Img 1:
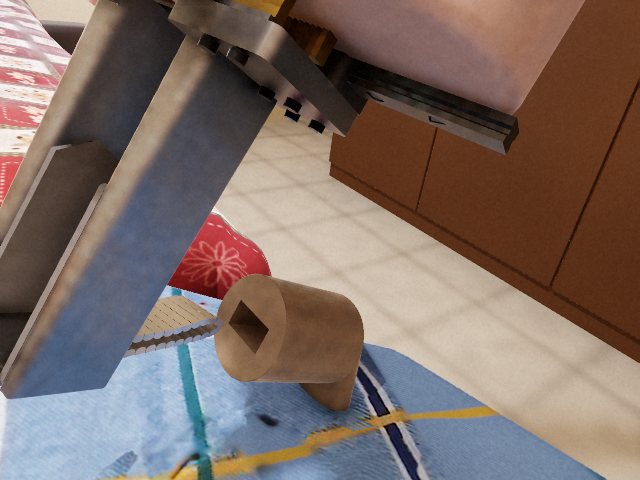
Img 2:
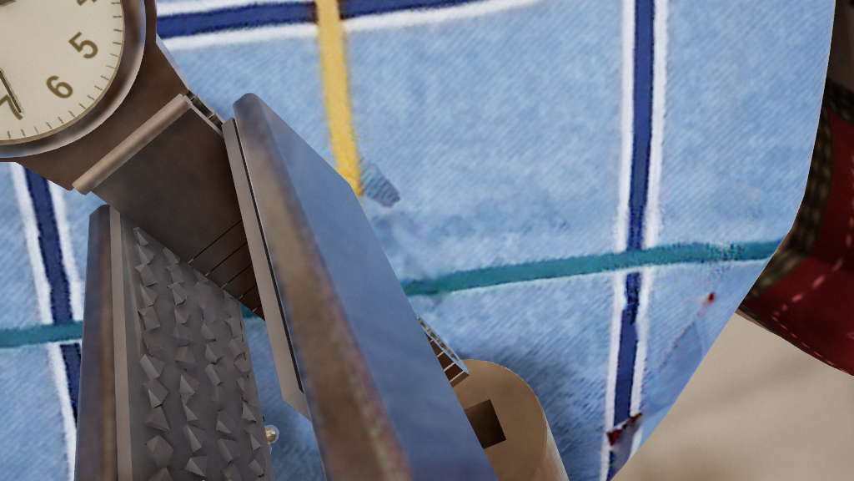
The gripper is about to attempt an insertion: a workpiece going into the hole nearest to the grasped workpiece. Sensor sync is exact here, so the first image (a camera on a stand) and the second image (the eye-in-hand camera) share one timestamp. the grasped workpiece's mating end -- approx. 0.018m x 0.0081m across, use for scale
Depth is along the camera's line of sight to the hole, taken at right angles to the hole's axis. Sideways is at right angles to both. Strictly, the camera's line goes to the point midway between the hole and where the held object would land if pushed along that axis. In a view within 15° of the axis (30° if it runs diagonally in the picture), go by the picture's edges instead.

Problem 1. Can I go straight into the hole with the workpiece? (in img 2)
No. Swing the workpiece's tail end 13° right and 9° toward the camera, pivoting on its leading end. Turn it 7° clockwise, as seen from its tail end. Shift the workpiece 2 mm away from the camera. Then guide it straight in.
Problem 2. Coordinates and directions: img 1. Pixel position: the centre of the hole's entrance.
[247, 326]
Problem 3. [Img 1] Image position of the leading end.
[205, 314]
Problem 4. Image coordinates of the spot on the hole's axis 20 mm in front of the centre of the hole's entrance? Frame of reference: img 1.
[206, 320]
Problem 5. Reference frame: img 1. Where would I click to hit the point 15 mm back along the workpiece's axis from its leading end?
[172, 319]
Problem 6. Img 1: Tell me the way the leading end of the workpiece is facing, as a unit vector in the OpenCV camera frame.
[0.52, 0.01, 0.86]
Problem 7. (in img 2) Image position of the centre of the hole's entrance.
[455, 436]
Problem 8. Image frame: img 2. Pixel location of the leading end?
[433, 396]
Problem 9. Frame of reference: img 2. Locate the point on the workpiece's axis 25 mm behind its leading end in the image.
[361, 331]
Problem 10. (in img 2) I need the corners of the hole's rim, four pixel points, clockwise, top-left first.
[406, 433], [490, 398], [506, 439], [418, 476]
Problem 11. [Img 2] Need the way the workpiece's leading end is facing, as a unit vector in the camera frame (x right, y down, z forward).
[0.54, 0.61, 0.58]
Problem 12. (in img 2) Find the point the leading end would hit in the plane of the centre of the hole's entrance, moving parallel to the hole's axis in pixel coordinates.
[460, 443]
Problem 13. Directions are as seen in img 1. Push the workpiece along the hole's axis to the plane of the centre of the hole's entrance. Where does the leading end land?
[249, 320]
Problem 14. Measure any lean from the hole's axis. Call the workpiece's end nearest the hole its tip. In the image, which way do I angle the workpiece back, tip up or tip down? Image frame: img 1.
Tip down
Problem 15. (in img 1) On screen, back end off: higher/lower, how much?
Lower, 13°
